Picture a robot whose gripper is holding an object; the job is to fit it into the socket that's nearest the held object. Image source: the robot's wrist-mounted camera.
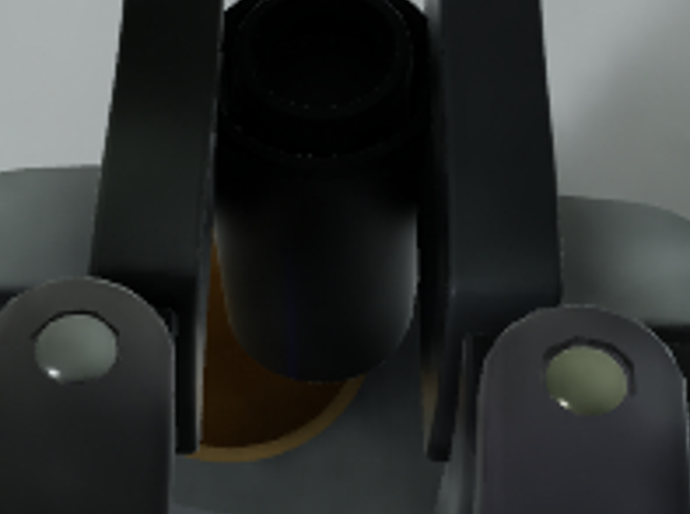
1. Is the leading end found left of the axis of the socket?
No
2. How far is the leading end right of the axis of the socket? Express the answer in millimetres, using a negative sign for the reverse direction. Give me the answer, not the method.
7.5
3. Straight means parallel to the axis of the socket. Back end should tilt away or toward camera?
toward
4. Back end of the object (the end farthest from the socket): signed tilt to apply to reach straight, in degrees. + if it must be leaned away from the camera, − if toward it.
-2°
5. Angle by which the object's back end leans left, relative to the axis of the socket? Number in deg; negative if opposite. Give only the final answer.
-7
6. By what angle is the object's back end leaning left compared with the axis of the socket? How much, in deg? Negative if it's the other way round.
-7
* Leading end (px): (319, 305)
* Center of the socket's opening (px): (238, 335)
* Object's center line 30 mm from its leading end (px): (323, 78)
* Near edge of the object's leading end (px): (338, 385)
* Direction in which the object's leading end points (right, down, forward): [0.04, 0.64, 0.77]
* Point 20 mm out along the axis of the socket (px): (208, 210)
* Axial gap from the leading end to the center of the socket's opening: 3.5 mm
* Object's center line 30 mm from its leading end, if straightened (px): (282, 97)
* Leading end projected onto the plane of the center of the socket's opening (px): (322, 325)
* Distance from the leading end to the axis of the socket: 7.6 mm
